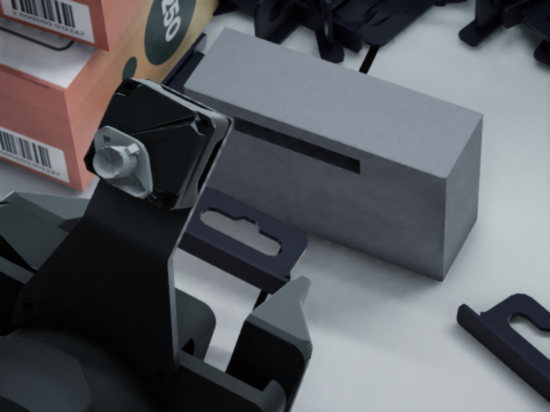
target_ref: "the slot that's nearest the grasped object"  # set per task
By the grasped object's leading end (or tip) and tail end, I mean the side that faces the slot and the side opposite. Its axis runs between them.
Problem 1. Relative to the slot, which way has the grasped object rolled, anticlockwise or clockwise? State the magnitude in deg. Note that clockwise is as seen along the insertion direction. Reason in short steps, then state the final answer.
Across its leading end, its midline runs from [205, 185] to [308, 236]
Matched to the slot, that would run from [205, 192] to [309, 230]
So it's rolled about 10° clockwise
=> 10° clockwise

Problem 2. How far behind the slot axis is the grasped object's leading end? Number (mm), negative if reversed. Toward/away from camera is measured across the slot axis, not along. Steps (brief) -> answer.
Leading end at [256, 211], slot at [296, 145]
Gap along the axis ≈ 28.1 mm
Pushed straight in, it lands at [295, 150]
Its miss has a component of 5.1 px away from the viewer
Scale that way ≈ 1.72 px/mm
Offset = 5.1 / 1.72 = 3.0 mm
=> +3.0

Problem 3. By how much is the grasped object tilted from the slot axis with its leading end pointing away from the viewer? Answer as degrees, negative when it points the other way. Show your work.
If it were straight, the grasped object would be seen about 58° from end-on
It's seen about 51° from end-on
Its tail end leans 58 - 51 = 7° toward the viewer, so its leading end points away from the viewer
=> +7

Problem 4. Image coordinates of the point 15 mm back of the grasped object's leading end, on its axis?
[235, 241]

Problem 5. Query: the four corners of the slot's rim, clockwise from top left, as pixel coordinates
[233, 115], [359, 160], [360, 174], [234, 129]

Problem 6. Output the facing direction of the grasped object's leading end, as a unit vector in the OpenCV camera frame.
[0.45, -0.63, 0.63]

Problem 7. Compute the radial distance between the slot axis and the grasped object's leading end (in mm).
3.1
